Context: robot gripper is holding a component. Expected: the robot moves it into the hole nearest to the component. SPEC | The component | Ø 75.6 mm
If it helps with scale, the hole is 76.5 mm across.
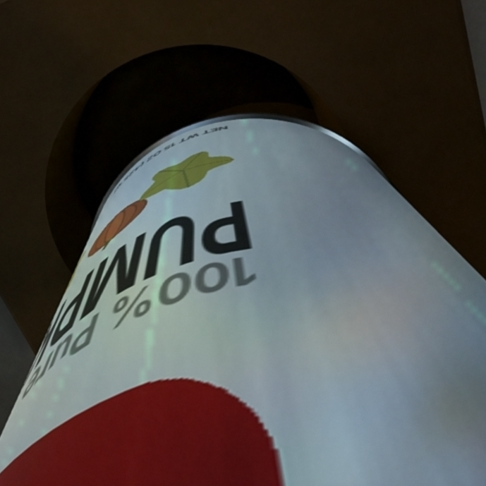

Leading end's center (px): (246, 269)
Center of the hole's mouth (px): (199, 206)
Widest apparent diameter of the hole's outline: 311 px
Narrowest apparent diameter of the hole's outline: 290 px
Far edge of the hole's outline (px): (218, 335)
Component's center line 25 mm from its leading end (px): (256, 329)
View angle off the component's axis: 28 degrees
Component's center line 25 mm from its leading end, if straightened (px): (258, 327)
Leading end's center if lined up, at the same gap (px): (200, 220)
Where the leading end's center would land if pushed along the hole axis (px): (243, 252)
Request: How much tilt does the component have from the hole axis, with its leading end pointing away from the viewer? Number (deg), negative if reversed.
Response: -1
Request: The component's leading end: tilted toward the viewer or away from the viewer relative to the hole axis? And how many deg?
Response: Toward, 1 degree
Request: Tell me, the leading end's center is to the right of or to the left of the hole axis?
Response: Right
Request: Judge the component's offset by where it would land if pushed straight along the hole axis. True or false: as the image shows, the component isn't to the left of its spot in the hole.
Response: True
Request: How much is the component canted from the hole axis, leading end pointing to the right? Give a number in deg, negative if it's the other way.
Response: 1
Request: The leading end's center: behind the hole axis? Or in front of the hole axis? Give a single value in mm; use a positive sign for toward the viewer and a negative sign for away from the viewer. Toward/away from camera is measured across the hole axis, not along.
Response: -14
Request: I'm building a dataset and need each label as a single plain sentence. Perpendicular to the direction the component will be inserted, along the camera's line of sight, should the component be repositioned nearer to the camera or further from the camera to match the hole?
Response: It should be repositioned nearer to the camera.
